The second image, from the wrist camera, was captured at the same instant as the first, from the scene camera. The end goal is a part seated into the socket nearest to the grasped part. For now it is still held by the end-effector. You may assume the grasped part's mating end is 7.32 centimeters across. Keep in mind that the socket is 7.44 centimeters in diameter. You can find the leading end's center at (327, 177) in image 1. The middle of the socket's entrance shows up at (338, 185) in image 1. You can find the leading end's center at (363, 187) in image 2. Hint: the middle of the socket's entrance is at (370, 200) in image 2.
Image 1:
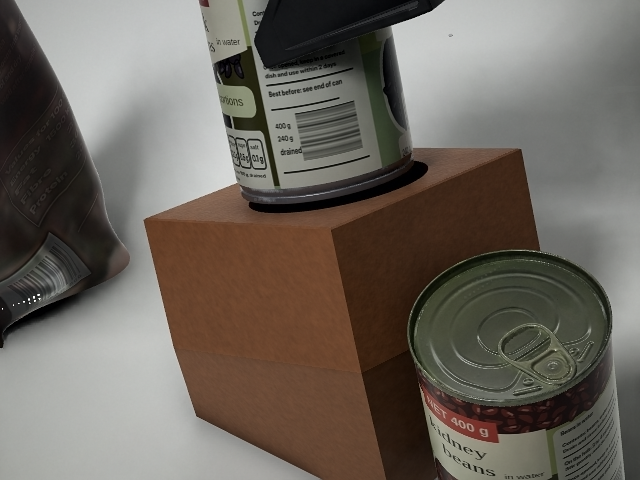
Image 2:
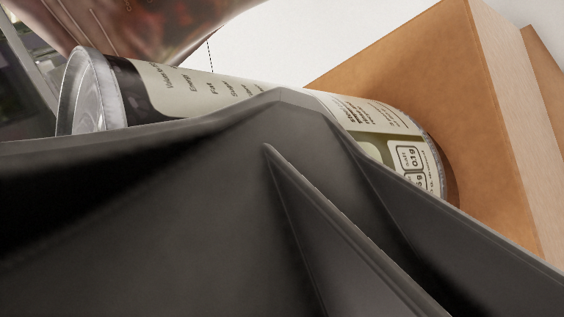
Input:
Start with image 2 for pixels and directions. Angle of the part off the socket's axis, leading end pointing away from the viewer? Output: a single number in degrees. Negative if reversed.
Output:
0
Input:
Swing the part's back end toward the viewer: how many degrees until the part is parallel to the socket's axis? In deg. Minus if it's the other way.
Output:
0
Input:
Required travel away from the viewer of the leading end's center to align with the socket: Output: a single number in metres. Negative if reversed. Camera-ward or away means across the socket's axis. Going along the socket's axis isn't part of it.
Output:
-0.0007
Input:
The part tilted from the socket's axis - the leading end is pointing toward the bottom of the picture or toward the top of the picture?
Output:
Up
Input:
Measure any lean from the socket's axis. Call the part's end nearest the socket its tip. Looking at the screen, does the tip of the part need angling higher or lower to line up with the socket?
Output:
Lower
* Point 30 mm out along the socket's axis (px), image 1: (323, 114)
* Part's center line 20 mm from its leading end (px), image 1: (318, 130)
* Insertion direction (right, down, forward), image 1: [0.20, 0.95, 0.23]
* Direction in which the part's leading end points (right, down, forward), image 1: [0.19, 0.95, 0.27]
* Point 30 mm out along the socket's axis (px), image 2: (320, 203)
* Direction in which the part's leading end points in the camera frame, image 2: [0.78, 0.00, 0.63]
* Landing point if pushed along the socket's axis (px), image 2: (368, 187)
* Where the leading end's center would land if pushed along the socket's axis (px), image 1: (329, 185)
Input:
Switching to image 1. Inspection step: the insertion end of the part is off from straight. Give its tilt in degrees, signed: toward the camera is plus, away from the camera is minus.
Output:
-2°
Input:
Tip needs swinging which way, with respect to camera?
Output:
Toward the camera.
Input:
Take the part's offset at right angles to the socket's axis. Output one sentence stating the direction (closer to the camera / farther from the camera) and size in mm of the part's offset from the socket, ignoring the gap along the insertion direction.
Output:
The part is 4.2 mm farther from the camera.
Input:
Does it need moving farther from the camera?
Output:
No.
